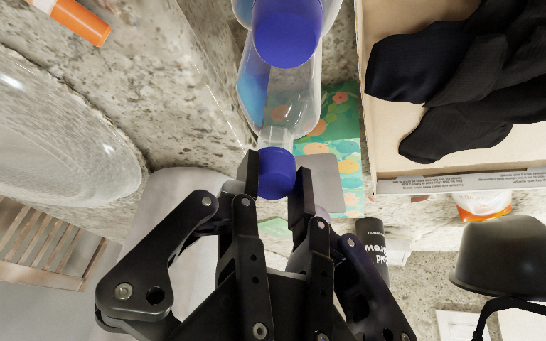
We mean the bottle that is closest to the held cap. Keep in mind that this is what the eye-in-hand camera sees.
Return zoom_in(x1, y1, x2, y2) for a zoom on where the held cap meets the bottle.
zoom_in(210, 90, 310, 190)
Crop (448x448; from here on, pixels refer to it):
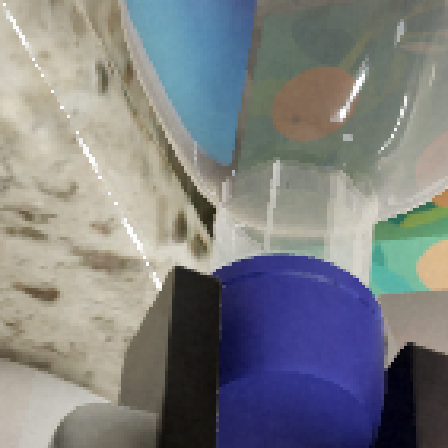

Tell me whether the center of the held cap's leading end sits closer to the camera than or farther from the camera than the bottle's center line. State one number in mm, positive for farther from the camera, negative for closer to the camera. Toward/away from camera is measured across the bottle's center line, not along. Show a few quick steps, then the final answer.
Leading end at (280, 331), bottle at (284, 298)
Gap along the axis ≈ 7.4 mm
Pushed straight on, it lands at (285, 290)
Its miss has a component of 8.1 px closer to the camera
Scale that way ≈ 3.64 px/mm
Offset = 8.1 / 3.64 = 2.2 mm
Final answer: -2.2

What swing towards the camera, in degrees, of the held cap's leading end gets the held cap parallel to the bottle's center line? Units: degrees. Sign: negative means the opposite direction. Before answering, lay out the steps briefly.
If it were straight, the held cap would be seen about 58° from end-on
It's seen about 42° from end-on
Its rear end leans 58 - 42 = 16° closer to the camera, so its leading end points farther from the camera
Final answer: 16

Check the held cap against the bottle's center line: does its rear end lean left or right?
Right
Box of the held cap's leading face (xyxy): [175, 249, 385, 403]
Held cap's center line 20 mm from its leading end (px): (281, 428)
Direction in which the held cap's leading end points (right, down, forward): [-0.01, -0.69, 0.72]
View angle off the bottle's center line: 56 deg
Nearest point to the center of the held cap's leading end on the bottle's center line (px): (279, 338)
